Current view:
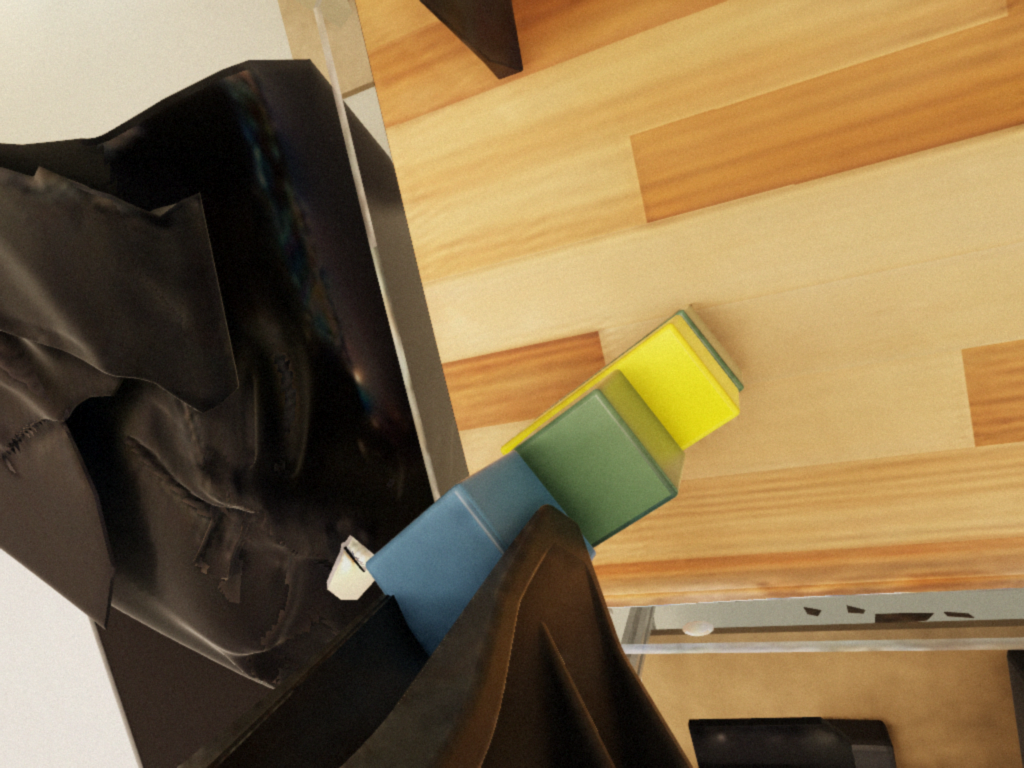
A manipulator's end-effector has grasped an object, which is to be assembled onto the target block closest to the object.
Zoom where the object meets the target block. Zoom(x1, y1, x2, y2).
zoom(350, 298, 820, 768)
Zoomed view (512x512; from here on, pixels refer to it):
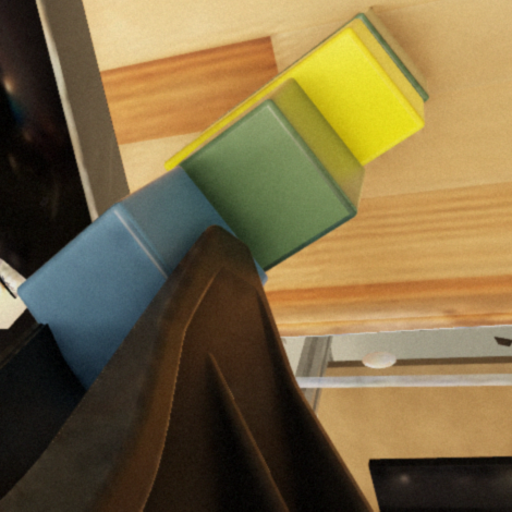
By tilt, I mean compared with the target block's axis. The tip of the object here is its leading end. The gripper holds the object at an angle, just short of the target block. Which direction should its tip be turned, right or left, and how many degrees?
Left, 4 degrees
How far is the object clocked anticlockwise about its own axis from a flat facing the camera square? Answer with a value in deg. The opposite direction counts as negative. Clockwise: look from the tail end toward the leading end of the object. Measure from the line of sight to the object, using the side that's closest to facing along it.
-4
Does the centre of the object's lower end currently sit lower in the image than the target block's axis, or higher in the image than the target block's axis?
lower
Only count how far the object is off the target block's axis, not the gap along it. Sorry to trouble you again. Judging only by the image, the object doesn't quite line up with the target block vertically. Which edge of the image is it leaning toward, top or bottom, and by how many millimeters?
Bottom, 14 mm
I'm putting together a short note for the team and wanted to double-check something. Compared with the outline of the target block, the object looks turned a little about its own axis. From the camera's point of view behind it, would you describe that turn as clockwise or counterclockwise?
Counterclockwise
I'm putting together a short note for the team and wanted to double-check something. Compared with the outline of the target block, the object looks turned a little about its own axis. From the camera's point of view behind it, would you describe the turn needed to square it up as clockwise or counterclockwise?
Clockwise
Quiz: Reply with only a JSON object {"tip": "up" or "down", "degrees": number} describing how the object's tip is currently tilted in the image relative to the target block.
{"tip": "down", "degrees": 3}
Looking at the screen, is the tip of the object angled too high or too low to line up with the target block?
Too low
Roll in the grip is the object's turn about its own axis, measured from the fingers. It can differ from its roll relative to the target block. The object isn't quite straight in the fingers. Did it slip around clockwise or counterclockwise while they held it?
It slipped around counterclockwise, 13 degrees.
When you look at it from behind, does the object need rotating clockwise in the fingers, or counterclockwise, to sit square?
clockwise
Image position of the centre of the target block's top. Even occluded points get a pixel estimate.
(256, 195)
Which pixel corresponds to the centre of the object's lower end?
(176, 257)
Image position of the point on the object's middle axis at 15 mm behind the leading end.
(146, 285)
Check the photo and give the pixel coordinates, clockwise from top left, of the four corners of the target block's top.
(162, 176), (268, 97), (360, 215), (246, 286)
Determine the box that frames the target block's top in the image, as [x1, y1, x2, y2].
[162, 97, 360, 286]
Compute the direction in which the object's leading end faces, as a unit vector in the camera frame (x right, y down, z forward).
[0.38, -0.13, 0.91]
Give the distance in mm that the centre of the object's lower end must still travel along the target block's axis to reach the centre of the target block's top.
4 mm
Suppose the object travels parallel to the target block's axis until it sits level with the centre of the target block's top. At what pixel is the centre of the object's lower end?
(182, 249)
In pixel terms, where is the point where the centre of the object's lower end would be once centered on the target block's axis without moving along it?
(252, 201)
